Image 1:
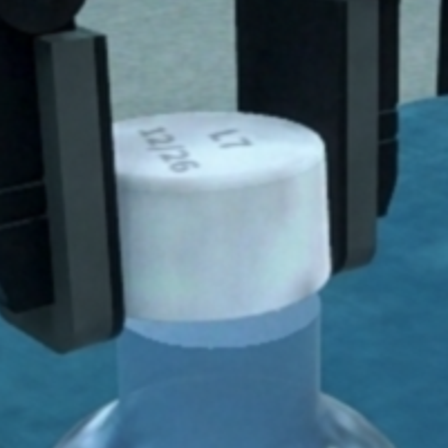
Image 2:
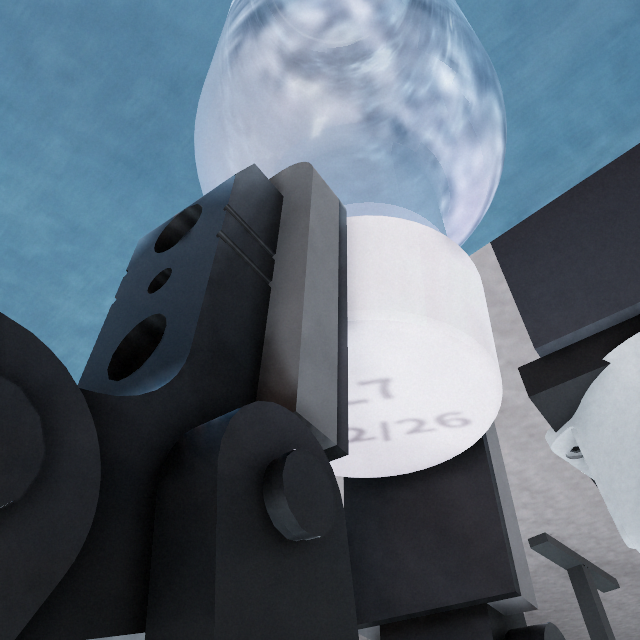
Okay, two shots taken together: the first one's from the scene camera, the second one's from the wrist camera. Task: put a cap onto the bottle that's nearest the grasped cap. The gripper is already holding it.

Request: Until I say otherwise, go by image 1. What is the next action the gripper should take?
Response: Tilt the cap's tail end 3 degrees nearer to the camera, pivoting on its leading end. Shift the cap 2 mm to the right. Then guide it straight on.
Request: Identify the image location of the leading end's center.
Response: (203, 274)
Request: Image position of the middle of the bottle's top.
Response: (218, 302)
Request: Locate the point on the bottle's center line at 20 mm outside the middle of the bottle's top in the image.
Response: (216, 154)
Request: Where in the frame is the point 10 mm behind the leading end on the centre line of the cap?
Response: (199, 199)
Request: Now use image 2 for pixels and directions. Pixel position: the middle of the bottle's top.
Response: (361, 282)
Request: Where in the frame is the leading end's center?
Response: (364, 310)
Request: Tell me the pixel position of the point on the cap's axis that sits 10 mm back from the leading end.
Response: (367, 365)
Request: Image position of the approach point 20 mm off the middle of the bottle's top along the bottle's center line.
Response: (376, 392)
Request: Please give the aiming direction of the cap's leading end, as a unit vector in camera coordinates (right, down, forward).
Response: [0.02, -0.71, 0.70]
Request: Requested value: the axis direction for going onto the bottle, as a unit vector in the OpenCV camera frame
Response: [-0.03, -0.69, 0.73]
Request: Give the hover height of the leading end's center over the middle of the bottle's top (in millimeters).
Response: 4 mm
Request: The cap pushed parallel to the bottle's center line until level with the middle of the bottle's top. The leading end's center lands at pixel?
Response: (362, 291)
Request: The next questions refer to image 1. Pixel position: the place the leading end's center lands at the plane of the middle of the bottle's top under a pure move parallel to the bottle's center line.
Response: (204, 303)
